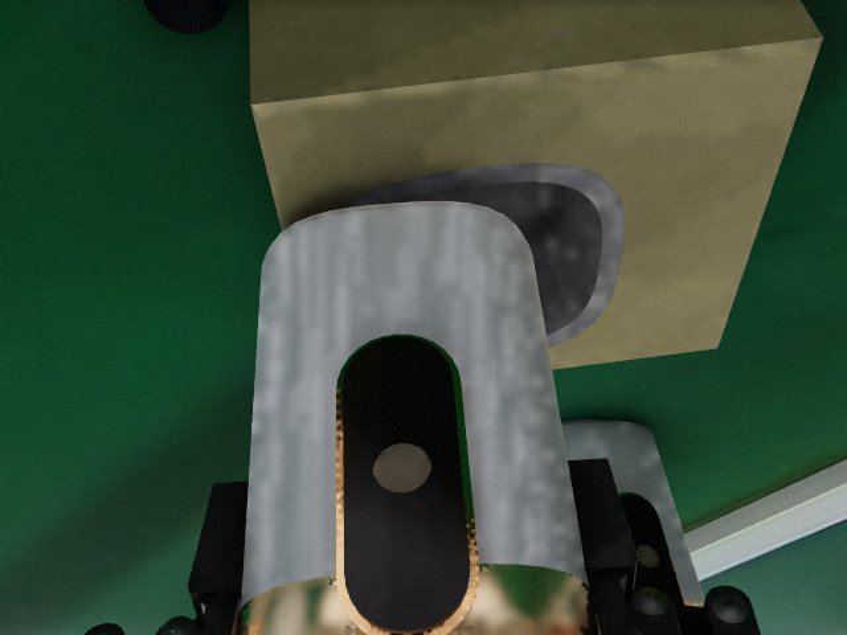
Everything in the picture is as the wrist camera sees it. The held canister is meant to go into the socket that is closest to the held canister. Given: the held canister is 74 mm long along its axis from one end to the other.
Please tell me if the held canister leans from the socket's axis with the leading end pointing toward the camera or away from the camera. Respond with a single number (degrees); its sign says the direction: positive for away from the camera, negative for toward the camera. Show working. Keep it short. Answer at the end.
Leading end at [400, 290]
50 mm back along its center line: [414, 543]
If it were straight, that would be at [434, 539]
The difference has a component of 0.3 px away from the camera
At about 2.78 px/mm, that's 0.3 / 2.78 = 0.1 mm
Its back end leans asin(0.1 / 50) = 0° that way
Final answer: 0

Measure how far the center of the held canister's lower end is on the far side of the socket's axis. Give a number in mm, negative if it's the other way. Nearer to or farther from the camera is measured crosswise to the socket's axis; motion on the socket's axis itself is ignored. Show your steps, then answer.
Leading end at [400, 290], socket at [475, 277]
Gap along the axis ≈ 6.1 mm
Pushed straight in, it lands at [396, 265]
Its miss has a component of 24.9 px toward the camera
Scale that way ≈ 3.35 px/mm
Offset = 24.9 / 3.35 = 7.4 mm
Final answer: -7.4

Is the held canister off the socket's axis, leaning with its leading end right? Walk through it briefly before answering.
Leading end at [400, 290]
50 mm back along its center line: [414, 543]
If it were straight, that would be at [434, 539]
The difference has a component of 20.6 px left
At about 6.51 px/mm, that's 20.6 / 6.51 = 3.2 mm
Its back end leans asin(3.2 / 50) = 4° that way, so its leading end points right
Final answer: Yes

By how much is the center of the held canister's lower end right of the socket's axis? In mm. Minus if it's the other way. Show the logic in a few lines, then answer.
Leading end at [400, 290], socket at [475, 277]
Gap along the axis ≈ 6.1 mm
Pushed straight in, it lands at [396, 265]
Its miss has a component of 75.2 px left
Scale that way ≈ 5.19 px/mm
Offset = 75.2 / 5.19 = 14.5 mm
Final answer: -14.5

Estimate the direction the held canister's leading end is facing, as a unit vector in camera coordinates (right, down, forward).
[-0.06, -0.79, 0.61]

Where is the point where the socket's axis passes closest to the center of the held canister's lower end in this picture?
[480, 301]
